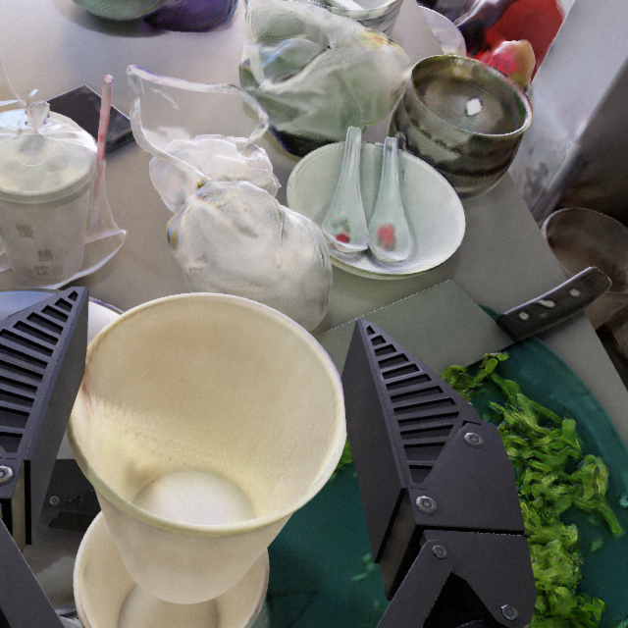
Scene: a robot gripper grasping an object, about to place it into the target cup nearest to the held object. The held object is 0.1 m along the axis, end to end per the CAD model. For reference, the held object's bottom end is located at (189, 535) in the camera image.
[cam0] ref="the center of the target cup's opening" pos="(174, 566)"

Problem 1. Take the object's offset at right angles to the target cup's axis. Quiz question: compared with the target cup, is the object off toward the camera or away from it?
Away from it

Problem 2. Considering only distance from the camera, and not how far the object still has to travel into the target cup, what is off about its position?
It is too far from the camera

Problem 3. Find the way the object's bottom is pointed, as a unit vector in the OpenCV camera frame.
[-0.20, 0.63, 0.75]

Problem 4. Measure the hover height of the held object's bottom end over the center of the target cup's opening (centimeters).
2.61 cm

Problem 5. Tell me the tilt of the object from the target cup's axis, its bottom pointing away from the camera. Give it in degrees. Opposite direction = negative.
-3

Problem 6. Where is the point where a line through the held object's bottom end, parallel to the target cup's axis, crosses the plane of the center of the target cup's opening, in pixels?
(185, 556)

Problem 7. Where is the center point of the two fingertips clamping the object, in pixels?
(222, 325)
